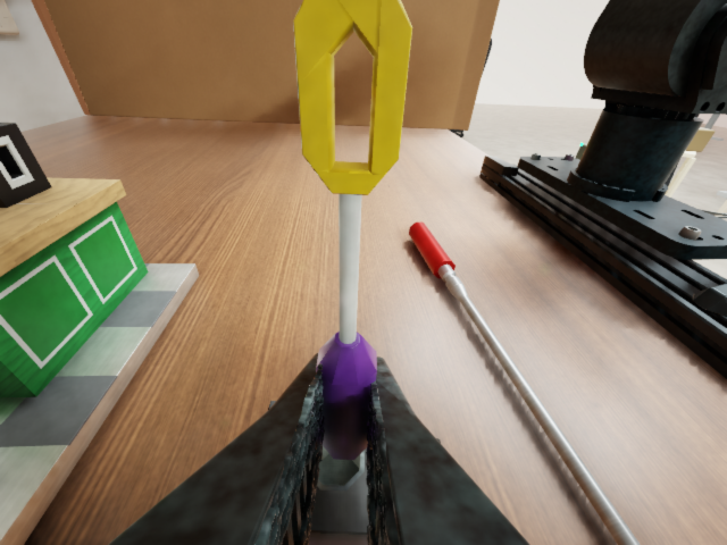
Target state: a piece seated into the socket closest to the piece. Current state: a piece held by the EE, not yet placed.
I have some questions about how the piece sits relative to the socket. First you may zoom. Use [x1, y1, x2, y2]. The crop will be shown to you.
[230, 320, 450, 540]
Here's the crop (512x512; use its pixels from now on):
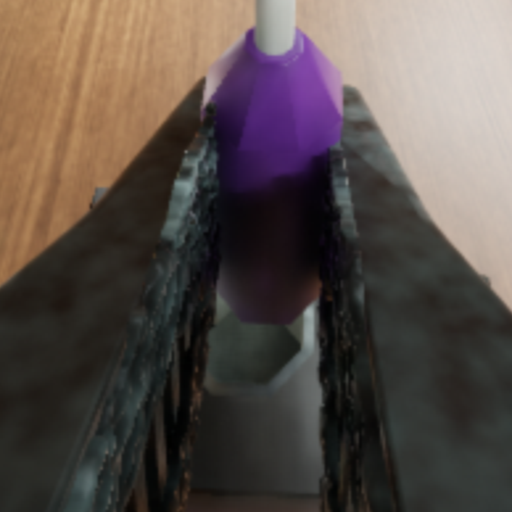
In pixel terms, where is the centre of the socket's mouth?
(247, 318)
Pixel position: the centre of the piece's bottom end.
(270, 273)
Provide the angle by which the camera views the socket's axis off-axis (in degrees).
23°
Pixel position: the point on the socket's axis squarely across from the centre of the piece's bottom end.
(247, 287)
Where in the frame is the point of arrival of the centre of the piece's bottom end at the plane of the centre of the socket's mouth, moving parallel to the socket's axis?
(269, 304)
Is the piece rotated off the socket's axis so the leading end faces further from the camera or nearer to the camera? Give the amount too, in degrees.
Nearer, 1°
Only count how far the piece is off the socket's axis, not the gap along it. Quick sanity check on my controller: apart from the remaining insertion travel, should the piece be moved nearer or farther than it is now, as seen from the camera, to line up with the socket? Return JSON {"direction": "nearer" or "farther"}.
{"direction": "nearer"}
